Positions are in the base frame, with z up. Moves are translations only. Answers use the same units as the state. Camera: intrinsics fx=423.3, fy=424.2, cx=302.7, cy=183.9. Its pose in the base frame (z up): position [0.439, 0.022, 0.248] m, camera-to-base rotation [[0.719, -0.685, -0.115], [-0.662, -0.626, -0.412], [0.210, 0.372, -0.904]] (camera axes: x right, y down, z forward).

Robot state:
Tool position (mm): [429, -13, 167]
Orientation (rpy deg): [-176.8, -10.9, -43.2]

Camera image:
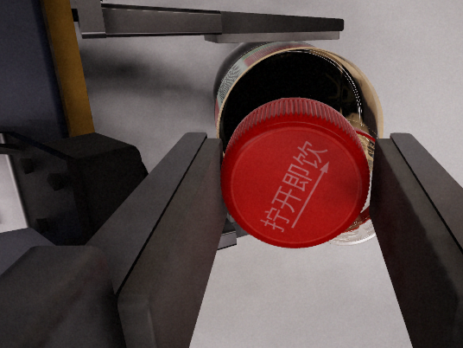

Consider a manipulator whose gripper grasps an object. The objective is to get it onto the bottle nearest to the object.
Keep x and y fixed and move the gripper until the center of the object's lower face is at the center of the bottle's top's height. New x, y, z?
[429, -13, 164]

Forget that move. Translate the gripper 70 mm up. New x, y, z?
[429, -13, 237]
